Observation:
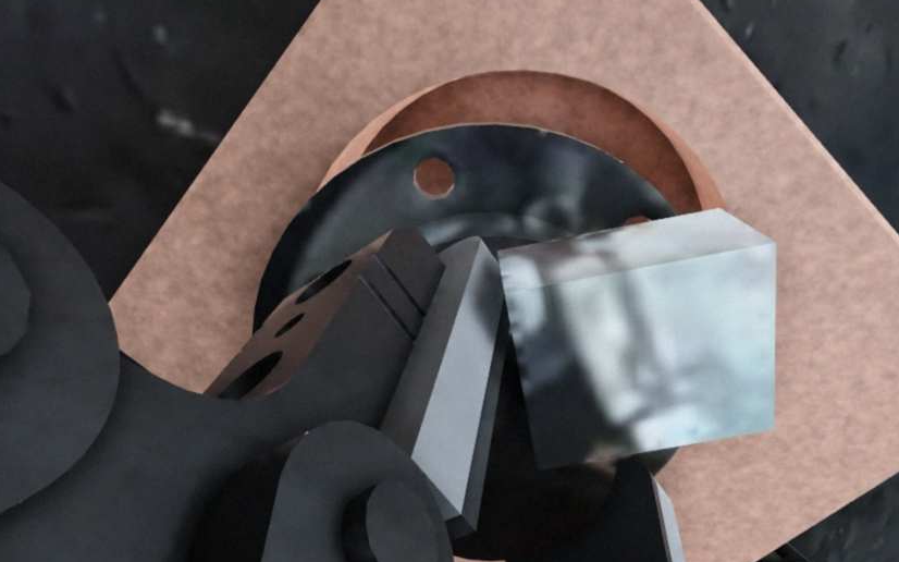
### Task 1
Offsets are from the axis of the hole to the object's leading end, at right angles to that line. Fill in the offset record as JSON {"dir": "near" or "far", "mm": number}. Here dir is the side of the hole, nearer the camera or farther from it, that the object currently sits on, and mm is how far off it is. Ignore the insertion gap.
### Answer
{"dir": "far", "mm": 4.4}

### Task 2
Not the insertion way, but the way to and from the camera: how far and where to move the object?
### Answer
4.4 mm closer to the camera

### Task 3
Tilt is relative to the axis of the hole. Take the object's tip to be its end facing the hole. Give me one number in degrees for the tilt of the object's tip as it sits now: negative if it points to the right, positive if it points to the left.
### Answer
+6.1°

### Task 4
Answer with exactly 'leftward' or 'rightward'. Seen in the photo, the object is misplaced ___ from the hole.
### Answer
leftward
